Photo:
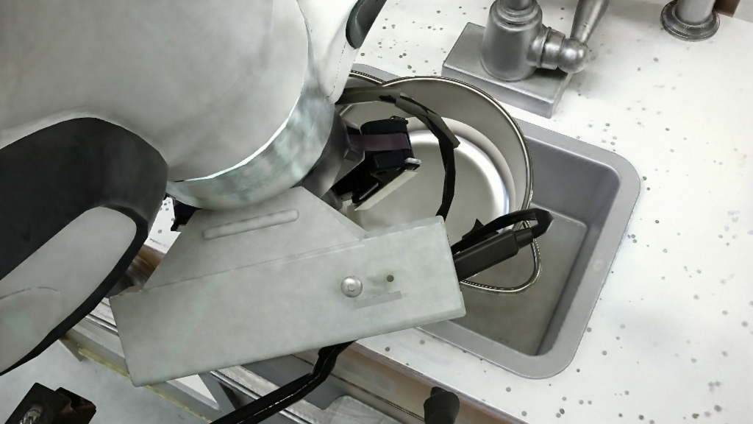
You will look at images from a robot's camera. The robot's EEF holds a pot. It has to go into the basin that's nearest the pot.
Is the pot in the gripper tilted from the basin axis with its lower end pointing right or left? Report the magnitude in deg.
3° right
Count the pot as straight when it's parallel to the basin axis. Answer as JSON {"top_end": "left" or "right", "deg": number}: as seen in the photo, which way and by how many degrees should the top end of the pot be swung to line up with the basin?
{"top_end": "right", "deg": 3}
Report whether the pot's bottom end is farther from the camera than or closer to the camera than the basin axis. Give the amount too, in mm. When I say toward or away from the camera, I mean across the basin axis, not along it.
24.8 mm closer
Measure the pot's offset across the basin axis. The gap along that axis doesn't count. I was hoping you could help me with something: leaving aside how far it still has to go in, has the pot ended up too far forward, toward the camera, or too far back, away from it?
forward
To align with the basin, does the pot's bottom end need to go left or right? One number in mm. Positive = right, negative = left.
7.3
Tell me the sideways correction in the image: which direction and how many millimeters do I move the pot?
Right, 7.3 mm
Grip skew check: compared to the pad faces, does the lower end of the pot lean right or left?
left
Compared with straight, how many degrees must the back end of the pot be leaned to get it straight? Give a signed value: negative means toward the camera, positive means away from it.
+15°
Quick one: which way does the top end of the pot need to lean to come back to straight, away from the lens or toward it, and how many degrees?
Away from the lens, 15°
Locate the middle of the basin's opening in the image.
[435, 200]
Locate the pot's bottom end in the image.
[424, 206]
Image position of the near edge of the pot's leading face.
[423, 284]
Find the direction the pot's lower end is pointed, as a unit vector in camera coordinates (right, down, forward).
[0.11, 0.28, 0.95]
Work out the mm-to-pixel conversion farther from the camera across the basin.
1.2
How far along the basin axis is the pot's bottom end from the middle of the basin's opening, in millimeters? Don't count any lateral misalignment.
30.3 mm
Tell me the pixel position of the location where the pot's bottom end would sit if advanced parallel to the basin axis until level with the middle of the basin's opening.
[424, 230]
